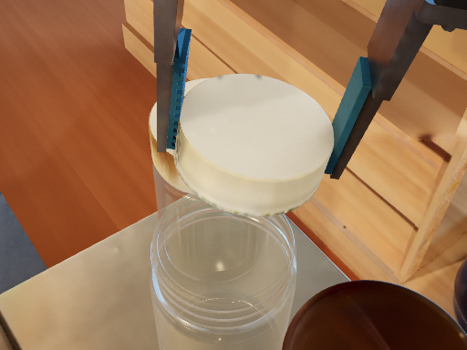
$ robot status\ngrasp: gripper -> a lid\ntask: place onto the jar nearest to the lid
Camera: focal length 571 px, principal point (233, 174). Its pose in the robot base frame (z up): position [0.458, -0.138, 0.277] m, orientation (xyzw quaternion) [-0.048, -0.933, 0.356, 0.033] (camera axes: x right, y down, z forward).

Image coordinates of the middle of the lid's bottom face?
(248, 159)
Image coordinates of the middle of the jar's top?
(223, 240)
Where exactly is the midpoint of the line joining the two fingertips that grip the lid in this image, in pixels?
(250, 148)
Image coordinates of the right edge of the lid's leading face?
(320, 169)
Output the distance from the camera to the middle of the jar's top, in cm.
22.4 cm
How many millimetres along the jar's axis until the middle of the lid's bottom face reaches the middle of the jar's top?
13.3 mm
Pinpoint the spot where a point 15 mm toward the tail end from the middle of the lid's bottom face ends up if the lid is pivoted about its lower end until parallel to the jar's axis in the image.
(249, 132)
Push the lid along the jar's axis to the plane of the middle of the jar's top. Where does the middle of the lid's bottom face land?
(246, 180)
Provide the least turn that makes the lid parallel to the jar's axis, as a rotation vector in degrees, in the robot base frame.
[-1, 7, 0]
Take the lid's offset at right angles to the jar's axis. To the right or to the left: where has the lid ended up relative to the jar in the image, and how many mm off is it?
To the right, 8.1 mm
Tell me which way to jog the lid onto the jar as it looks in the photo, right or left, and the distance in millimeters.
Left, 8.1 millimeters
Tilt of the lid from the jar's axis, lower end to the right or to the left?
left
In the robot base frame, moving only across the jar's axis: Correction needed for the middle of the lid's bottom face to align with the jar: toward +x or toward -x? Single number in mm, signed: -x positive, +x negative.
-12.9
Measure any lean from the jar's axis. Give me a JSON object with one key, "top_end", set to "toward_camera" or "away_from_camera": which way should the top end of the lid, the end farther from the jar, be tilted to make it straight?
{"top_end": "toward_camera"}
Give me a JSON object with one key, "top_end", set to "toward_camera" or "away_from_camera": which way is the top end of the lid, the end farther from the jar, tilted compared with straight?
{"top_end": "away_from_camera"}
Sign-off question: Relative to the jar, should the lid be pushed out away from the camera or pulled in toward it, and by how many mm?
In toward the camera, 31.6 mm
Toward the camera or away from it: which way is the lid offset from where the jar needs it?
Away
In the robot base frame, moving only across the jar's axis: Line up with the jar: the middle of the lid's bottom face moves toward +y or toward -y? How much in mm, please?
30.0 mm +y
